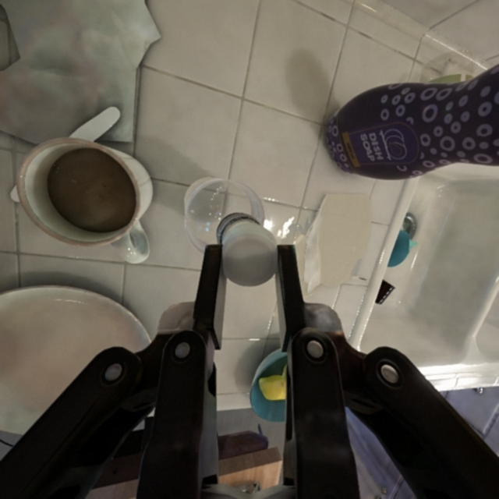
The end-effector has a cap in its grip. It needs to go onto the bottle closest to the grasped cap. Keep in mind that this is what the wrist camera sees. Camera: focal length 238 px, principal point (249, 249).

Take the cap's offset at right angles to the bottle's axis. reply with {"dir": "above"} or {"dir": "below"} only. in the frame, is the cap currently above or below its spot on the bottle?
{"dir": "above"}
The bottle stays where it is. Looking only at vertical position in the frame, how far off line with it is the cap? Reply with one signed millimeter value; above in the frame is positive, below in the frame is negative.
+1.8 mm
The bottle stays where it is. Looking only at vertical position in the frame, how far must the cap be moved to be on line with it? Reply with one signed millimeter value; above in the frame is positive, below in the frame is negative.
-1.8 mm
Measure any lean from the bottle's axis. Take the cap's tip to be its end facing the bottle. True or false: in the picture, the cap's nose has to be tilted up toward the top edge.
False
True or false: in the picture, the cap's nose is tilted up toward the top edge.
True
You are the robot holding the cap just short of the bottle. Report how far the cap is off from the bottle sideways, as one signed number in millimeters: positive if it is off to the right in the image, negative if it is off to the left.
-2.6 mm
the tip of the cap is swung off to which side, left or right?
right
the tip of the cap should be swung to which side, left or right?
left
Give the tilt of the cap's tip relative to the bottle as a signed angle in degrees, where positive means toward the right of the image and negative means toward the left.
+15°
